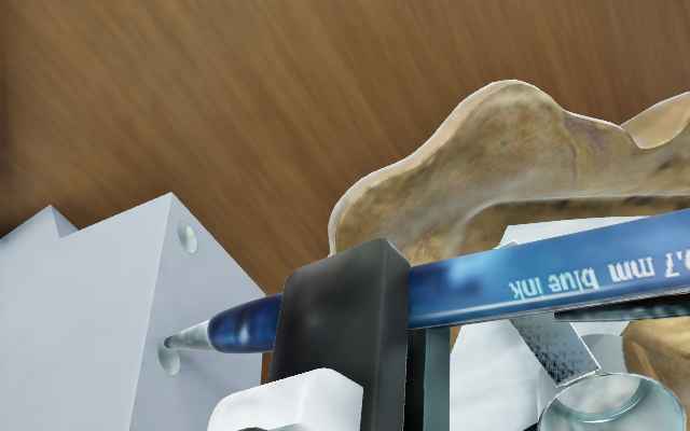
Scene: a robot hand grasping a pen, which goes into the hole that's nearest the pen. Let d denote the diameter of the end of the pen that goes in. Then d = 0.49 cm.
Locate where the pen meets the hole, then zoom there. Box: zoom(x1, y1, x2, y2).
zoom(80, 221, 290, 431)
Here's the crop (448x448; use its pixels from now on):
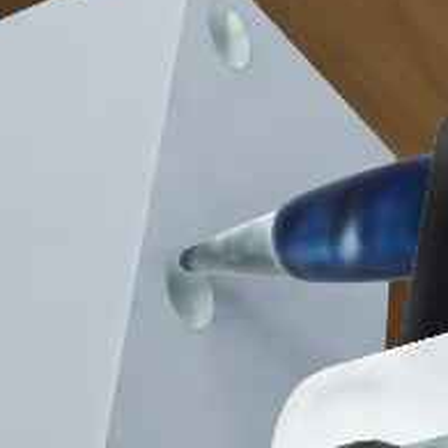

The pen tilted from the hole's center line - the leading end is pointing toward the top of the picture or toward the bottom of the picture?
Up

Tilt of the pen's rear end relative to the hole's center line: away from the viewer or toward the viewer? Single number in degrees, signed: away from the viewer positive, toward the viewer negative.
-19

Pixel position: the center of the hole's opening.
x=190, y=289

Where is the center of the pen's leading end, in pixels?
x=182, y=261

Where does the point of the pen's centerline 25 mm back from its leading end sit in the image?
x=361, y=230

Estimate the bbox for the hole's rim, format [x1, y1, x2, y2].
[166, 251, 213, 327]

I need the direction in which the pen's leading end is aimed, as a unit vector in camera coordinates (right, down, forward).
[-0.78, 0.21, 0.60]

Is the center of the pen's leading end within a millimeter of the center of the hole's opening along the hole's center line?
Yes

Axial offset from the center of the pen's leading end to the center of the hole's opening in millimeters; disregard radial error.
0 mm

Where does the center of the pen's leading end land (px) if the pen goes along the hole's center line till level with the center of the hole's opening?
x=179, y=262

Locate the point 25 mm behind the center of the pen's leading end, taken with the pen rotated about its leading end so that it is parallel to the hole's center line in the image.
x=402, y=184
